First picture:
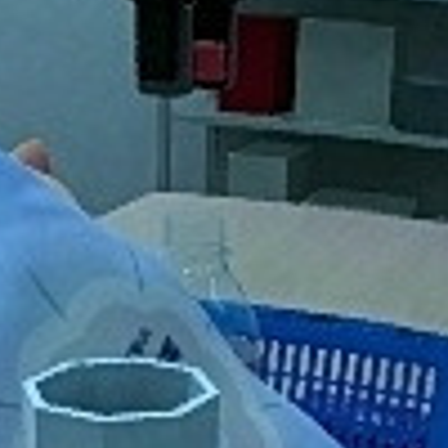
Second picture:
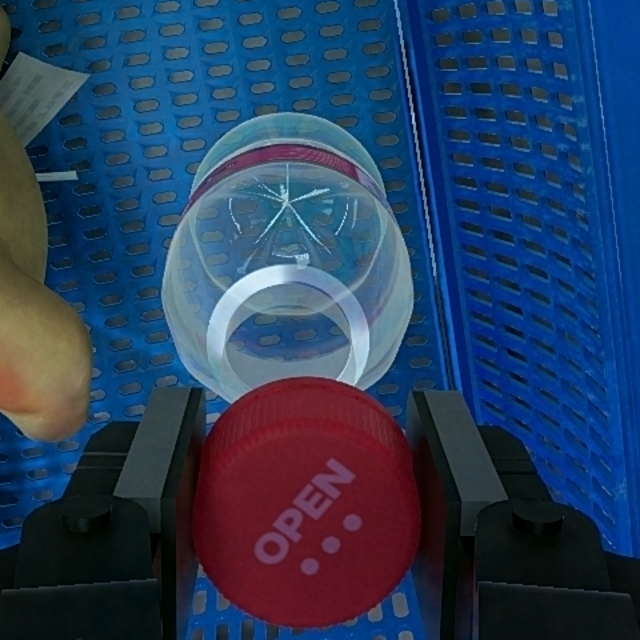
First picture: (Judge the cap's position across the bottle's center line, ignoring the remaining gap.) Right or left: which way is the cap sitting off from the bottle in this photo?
left

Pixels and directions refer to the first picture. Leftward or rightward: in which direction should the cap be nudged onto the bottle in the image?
Rightward

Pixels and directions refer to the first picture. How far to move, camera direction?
5 mm toward the camera.

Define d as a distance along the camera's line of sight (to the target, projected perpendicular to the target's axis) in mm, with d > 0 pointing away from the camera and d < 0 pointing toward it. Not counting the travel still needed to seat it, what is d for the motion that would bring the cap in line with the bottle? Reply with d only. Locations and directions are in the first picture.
-5

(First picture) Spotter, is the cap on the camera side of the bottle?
No
